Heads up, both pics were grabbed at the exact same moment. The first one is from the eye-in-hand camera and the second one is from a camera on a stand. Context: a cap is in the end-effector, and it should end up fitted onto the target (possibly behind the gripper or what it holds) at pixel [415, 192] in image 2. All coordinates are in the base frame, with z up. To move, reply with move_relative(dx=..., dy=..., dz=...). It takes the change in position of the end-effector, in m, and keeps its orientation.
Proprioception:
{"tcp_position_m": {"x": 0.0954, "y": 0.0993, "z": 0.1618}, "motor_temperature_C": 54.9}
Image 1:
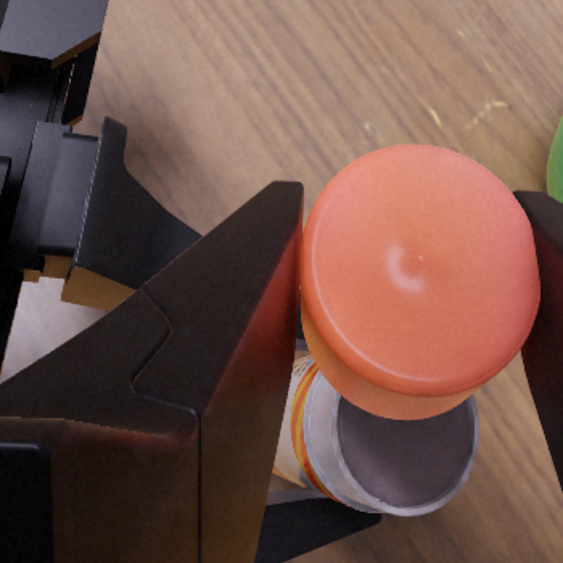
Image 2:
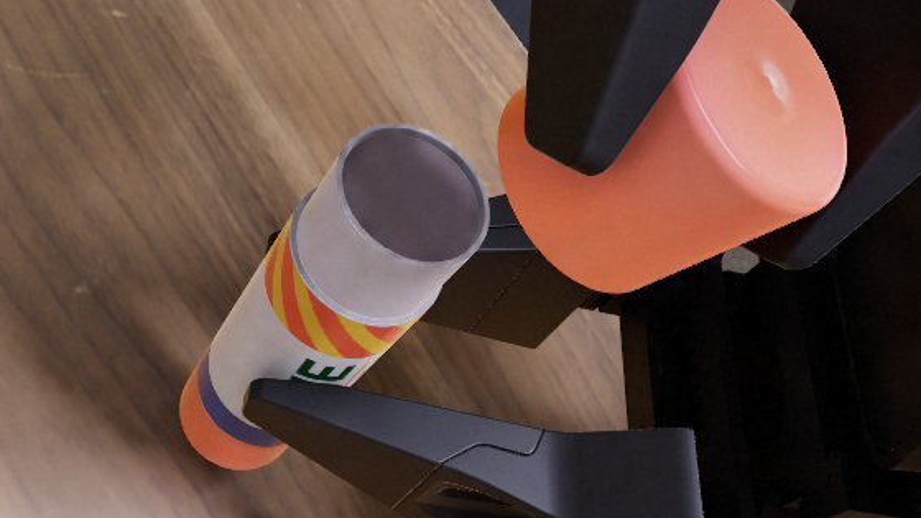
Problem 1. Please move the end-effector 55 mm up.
move_relative(dx=0.0000, dy=0.0000, dz=0.0550)

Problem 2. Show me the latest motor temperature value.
54.9 C
